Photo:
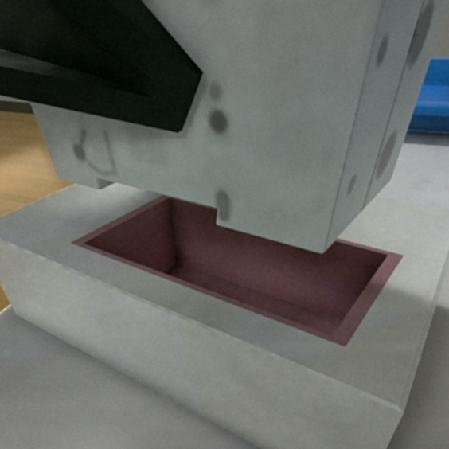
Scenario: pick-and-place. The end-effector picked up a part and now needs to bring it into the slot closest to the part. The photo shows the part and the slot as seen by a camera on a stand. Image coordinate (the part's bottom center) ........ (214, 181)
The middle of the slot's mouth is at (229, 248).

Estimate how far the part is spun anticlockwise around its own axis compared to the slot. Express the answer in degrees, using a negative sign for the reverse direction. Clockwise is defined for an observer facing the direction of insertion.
0
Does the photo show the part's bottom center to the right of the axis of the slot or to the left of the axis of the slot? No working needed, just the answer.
left
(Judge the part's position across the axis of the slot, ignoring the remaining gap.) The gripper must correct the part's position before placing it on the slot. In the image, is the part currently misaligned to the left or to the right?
To the left
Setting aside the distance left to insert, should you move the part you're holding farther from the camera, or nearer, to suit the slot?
Farther
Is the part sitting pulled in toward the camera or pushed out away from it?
Pulled in toward the camera, 8.4 mm.
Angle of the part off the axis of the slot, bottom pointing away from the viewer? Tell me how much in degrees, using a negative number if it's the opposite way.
1
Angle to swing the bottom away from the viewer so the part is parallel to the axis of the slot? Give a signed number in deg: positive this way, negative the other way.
-1
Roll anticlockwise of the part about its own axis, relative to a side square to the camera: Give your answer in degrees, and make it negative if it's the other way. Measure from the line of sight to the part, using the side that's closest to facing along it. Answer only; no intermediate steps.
-36
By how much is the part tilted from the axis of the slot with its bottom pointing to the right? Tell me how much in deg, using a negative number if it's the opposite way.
1
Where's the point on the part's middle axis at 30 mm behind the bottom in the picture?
(201, 14)
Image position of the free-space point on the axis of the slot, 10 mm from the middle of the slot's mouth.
(228, 216)
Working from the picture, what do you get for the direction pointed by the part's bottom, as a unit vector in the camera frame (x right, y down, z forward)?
[0.05, 0.75, 0.66]
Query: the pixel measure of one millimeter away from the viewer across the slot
1.9
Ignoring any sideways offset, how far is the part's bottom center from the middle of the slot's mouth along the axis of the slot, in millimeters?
22.9 mm
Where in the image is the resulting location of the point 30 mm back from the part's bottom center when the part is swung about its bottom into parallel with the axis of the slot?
(206, 14)
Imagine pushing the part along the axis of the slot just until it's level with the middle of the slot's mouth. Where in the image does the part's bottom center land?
(218, 265)
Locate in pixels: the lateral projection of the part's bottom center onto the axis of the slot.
(227, 167)
